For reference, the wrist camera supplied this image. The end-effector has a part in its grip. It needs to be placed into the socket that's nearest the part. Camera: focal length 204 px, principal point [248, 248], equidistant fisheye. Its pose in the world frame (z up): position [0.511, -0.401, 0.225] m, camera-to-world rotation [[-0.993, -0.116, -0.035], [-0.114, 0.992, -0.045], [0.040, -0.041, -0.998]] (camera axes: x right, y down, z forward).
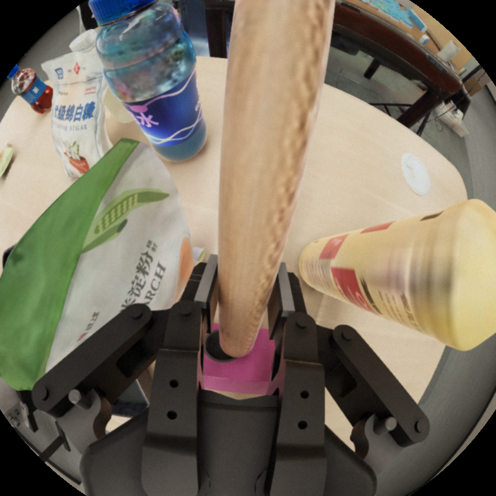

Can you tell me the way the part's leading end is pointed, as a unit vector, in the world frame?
[-0.01, 0.72, -0.69]
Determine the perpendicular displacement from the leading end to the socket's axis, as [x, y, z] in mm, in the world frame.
[10.9, 0.6, 1.0]
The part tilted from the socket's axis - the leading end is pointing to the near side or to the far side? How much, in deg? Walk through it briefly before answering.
If it were straight, the part would be seen about 32° from end-on
It's seen about 22° from end-on
Its back end leans 32 - 22 = 10° to the near side, so its leading end points to the far side
Final answer: 10 degrees to the far side
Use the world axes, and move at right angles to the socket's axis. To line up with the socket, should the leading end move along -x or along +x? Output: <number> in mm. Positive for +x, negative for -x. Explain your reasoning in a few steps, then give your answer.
Move right ≈ -10.9 mm, along [-1.00, 0.00, 0.00]
Move to the far side ≈ -1.1 mm, along [0.00, -0.55, -0.83]
x: -10.9 × -1.0 + -1.1 × 0.0 = 10.9 mm
Final answer: +10.9
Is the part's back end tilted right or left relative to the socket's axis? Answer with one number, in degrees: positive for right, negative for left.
-1
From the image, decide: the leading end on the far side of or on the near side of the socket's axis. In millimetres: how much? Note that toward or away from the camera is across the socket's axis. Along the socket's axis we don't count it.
1.1 mm to the far side
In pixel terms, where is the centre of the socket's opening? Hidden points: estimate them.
[222, 344]
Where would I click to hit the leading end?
[236, 342]
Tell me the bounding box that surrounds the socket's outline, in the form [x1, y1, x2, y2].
[205, 330, 240, 360]
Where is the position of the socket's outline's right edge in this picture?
[240, 346]
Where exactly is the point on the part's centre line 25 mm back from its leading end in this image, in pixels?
[238, 329]
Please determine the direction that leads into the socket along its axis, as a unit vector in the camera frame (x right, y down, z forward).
[-0.12, 0.85, 0.52]
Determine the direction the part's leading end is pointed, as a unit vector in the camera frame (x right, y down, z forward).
[-0.10, 0.75, 0.66]
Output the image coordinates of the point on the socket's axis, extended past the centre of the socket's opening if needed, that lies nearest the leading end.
[223, 341]
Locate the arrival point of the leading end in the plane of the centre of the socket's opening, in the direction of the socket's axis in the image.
[236, 345]
